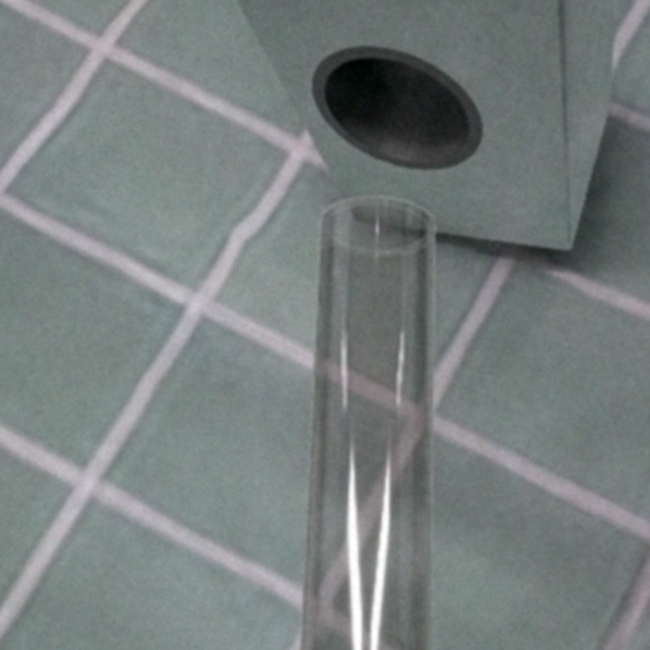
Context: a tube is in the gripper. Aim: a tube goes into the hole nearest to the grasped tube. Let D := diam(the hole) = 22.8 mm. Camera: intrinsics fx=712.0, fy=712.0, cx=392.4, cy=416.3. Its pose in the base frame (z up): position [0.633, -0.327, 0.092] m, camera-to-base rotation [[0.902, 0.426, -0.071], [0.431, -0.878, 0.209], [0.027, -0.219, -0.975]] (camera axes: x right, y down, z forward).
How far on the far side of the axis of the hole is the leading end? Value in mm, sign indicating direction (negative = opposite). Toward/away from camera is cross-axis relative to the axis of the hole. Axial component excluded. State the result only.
12.6
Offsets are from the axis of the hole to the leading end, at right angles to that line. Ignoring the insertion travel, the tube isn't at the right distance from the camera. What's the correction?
Bring it closer to the camera.
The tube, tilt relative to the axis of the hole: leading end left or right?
left
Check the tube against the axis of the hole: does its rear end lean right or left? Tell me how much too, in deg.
15.6° right
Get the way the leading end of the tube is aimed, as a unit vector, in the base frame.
[-0.41, 0.91, 0.00]
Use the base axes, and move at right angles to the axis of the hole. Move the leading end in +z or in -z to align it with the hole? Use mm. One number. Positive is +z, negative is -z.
12.9
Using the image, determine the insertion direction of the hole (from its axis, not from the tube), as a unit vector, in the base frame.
[-0.15, 0.99, 0.00]
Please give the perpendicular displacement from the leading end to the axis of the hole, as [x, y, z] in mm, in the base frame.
[-0.7, -0.1, 12.9]
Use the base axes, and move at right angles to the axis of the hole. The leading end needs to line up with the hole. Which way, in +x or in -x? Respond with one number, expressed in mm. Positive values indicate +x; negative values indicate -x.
-0.7
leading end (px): (377, 225)
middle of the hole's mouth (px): (396, 114)
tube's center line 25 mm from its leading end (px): (373, 370)
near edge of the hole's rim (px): (412, 66)
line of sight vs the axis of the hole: 55.6°
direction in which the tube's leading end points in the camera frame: [0.02, -0.97, 0.22]
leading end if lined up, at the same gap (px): (373, 182)
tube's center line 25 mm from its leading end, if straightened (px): (330, 363)
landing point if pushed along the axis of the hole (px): (397, 164)
